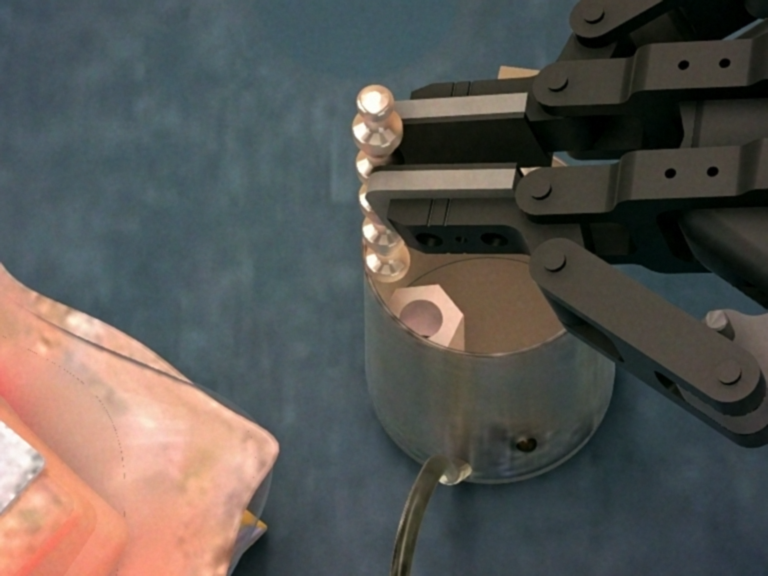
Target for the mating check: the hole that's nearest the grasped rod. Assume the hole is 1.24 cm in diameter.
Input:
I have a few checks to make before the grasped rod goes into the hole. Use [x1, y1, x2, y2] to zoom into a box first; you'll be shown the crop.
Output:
[290, 190, 540, 440]
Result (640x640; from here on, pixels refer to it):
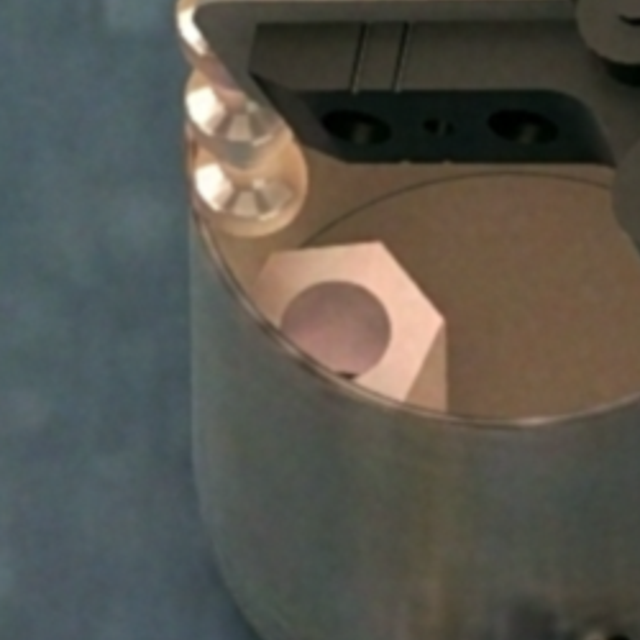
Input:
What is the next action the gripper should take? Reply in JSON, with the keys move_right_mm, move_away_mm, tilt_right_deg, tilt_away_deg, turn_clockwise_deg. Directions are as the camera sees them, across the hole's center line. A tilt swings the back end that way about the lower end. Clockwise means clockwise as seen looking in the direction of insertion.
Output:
{"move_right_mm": 7.8, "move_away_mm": 4.9, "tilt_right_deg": 0, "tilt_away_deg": 0, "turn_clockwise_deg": 0}
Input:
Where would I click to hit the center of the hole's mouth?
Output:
x=335, y=330
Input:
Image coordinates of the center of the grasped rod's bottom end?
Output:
x=250, y=190
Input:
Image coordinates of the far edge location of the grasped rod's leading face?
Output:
x=247, y=140
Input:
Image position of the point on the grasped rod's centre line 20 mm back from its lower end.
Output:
x=243, y=95
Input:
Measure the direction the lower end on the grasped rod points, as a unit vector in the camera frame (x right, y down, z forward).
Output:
[0.04, 0.45, 0.89]
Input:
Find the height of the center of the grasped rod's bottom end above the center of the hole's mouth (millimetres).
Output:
44 mm
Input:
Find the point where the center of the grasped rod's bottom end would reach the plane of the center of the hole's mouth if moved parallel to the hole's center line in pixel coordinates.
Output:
x=268, y=376
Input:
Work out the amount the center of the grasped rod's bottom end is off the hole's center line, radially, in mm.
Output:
9 mm
